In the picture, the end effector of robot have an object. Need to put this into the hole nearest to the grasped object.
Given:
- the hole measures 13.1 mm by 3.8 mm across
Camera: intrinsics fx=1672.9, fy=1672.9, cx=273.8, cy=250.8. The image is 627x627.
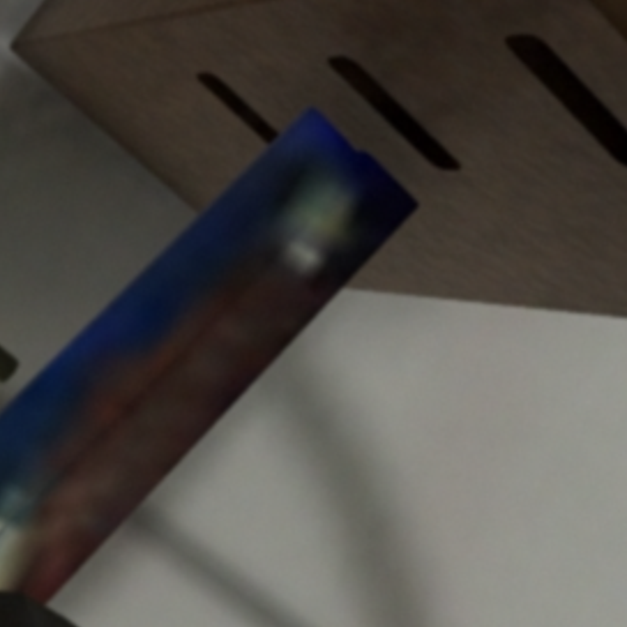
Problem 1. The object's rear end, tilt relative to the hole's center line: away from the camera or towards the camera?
away

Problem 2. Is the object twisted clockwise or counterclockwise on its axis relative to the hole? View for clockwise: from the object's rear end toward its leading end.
counterclockwise

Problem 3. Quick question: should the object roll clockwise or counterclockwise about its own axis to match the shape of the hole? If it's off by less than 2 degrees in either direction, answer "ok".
clockwise

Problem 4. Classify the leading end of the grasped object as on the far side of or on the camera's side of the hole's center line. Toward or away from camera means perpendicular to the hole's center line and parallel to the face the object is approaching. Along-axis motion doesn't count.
far side

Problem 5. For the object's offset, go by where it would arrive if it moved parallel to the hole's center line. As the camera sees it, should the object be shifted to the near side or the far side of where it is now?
the near side
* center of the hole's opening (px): (395, 114)
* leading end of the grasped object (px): (367, 152)
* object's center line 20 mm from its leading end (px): (177, 348)
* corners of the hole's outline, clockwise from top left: (321, 58), (349, 54), (467, 170), (437, 170)
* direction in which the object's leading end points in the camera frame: [0.69, -0.72, 0.08]
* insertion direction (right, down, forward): [0.54, -0.80, 0.27]
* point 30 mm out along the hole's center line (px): (166, 456)
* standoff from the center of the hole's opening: 2.9 mm
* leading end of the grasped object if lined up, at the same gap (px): (374, 145)
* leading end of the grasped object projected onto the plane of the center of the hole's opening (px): (388, 122)
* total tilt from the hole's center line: 15 degrees
